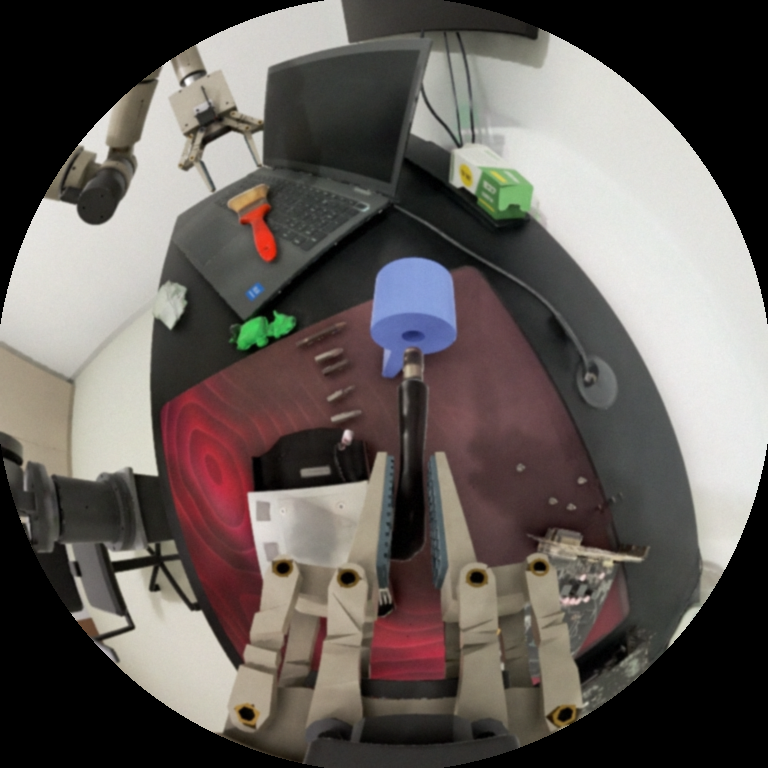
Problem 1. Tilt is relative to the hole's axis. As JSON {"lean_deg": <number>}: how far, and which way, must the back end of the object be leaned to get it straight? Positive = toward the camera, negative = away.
{"lean_deg": -10}

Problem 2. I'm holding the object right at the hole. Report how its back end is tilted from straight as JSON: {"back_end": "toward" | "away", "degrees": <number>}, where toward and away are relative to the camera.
{"back_end": "toward", "degrees": 10}

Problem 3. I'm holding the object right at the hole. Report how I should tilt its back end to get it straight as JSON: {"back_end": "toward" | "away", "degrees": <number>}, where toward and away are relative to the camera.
{"back_end": "away", "degrees": 10}

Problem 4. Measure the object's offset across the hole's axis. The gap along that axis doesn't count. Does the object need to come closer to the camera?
No.

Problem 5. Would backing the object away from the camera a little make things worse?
No

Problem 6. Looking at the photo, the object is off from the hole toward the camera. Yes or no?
Yes
